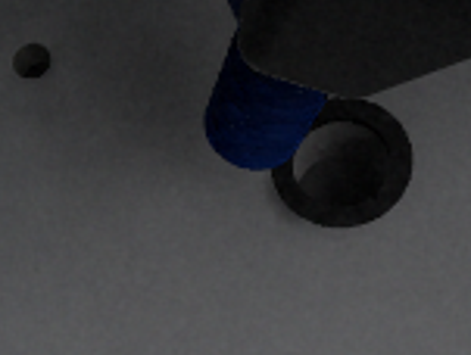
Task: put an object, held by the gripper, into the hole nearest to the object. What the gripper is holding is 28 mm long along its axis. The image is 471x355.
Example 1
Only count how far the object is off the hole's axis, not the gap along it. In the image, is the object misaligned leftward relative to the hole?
Yes

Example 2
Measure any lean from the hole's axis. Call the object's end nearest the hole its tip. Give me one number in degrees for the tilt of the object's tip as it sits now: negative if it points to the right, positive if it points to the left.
+16°

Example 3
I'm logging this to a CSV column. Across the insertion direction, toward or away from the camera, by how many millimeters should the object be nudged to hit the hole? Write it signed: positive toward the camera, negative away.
-1.5
